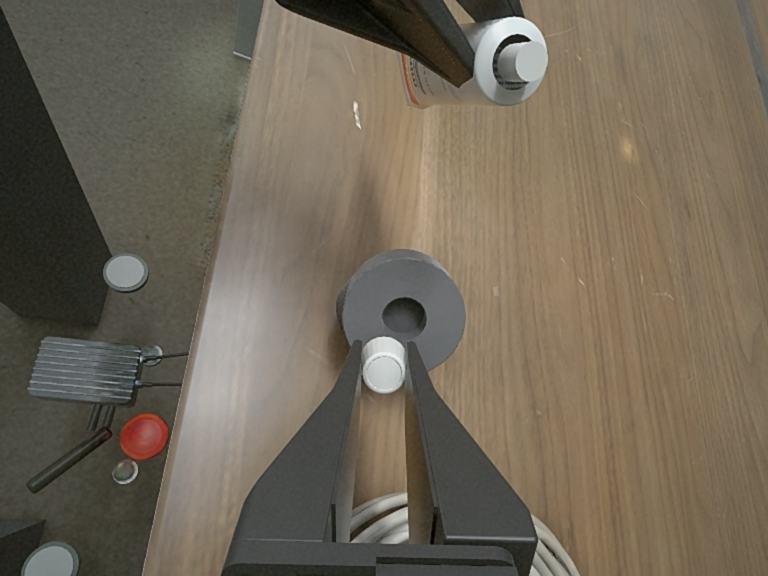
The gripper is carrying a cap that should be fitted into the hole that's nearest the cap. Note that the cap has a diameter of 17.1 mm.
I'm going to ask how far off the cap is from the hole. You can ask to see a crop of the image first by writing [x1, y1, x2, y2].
[300, 270, 460, 430]
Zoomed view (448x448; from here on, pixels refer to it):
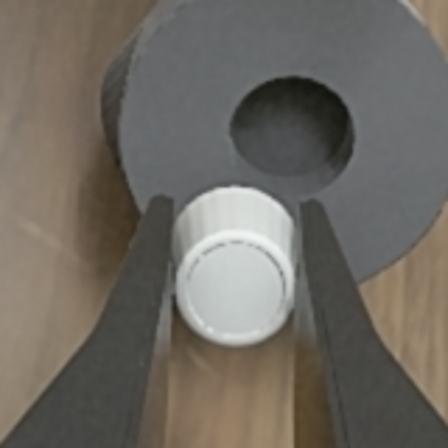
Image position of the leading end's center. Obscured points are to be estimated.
(234, 248)
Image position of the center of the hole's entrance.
(291, 137)
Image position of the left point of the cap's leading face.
(169, 256)
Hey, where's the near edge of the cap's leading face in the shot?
(226, 185)
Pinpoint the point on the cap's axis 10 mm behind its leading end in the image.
(235, 272)
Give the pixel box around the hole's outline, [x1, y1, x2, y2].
[227, 75, 355, 198]
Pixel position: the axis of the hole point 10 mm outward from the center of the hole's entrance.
(295, 157)
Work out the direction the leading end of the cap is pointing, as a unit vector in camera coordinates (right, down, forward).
[-0.01, -0.14, 0.99]
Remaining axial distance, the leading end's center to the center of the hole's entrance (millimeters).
35.0 mm
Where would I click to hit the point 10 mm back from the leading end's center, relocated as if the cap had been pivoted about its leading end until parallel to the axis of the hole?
(235, 278)
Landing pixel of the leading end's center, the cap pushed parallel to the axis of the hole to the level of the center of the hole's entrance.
(230, 165)
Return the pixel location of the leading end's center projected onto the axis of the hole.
(306, 215)
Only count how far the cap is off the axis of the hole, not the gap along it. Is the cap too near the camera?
No
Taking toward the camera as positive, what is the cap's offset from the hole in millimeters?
-3.5 mm
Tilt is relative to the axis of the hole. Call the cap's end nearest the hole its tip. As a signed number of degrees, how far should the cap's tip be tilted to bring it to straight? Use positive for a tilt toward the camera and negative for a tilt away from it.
+5°
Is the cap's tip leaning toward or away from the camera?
It's leaning away from the camera.
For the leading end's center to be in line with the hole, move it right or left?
Right
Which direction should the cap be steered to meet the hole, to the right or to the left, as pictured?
It should be steered to the right.
